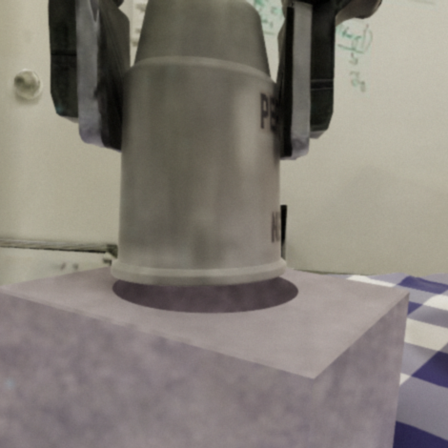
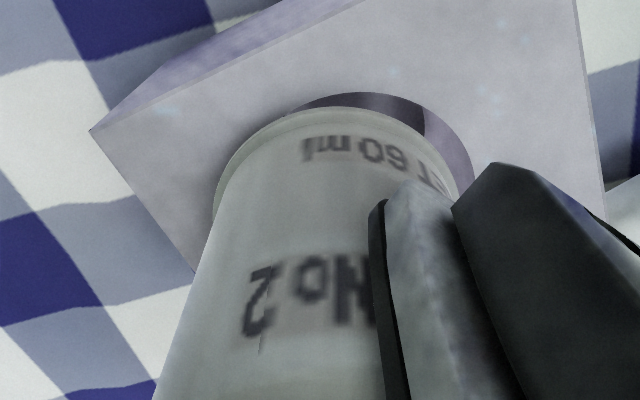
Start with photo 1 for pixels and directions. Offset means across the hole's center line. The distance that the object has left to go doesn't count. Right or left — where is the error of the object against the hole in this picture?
Left
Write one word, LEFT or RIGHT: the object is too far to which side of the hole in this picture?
LEFT
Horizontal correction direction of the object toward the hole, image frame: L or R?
R
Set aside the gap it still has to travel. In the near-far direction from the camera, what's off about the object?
It's too far from the camera.
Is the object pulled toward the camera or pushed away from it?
pushed
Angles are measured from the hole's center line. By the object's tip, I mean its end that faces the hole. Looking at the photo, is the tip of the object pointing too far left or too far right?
It's pointing too far right.
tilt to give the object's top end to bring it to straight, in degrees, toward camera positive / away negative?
+3°
